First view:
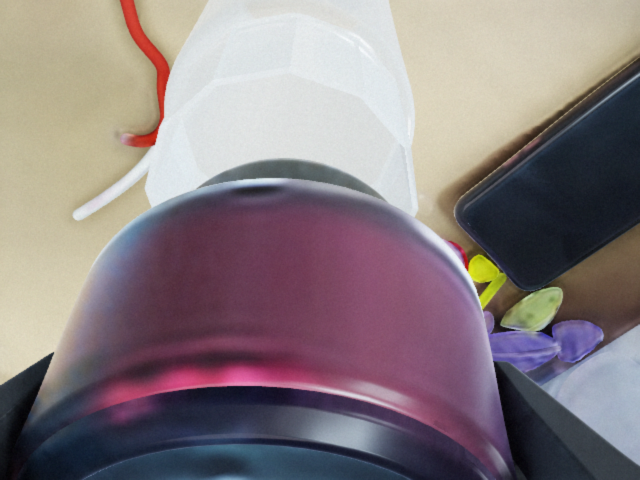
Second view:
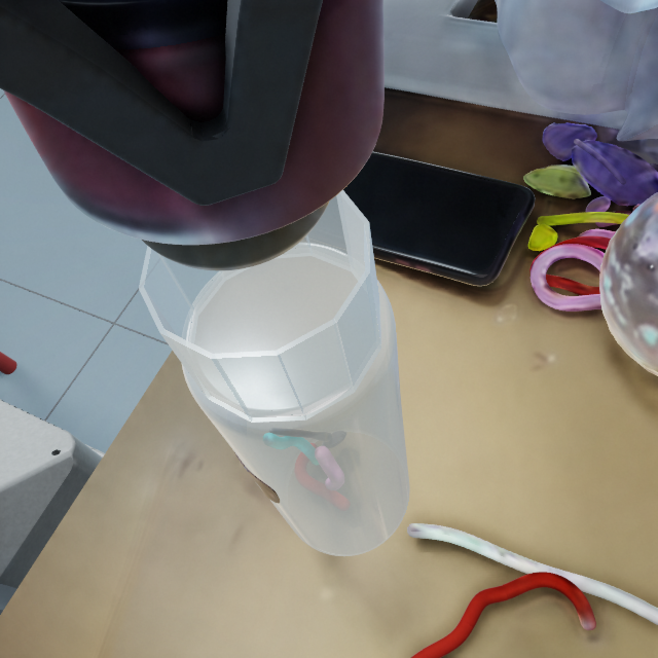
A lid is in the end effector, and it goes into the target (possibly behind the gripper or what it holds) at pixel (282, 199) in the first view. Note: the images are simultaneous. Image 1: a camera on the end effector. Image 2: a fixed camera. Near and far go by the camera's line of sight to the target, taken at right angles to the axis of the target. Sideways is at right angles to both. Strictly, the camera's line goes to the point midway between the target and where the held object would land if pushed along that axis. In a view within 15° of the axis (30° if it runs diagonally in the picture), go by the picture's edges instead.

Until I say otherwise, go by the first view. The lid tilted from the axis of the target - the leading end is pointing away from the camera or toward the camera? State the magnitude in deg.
toward, 5°

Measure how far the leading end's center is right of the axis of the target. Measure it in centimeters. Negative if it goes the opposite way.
0.29

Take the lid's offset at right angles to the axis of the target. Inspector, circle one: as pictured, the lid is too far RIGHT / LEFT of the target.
Right

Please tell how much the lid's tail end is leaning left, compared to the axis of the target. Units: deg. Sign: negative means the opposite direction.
0
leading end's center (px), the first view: [290, 249]
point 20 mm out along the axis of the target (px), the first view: [276, 249]
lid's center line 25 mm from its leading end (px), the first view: [282, 340]
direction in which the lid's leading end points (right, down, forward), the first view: [0.02, -0.63, 0.78]
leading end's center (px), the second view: [233, 195]
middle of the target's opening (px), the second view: [254, 255]
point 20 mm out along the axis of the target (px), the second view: [233, 203]
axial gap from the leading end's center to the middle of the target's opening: 1.95 cm
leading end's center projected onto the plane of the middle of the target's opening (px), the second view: [253, 246]
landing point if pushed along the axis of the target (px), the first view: [294, 200]
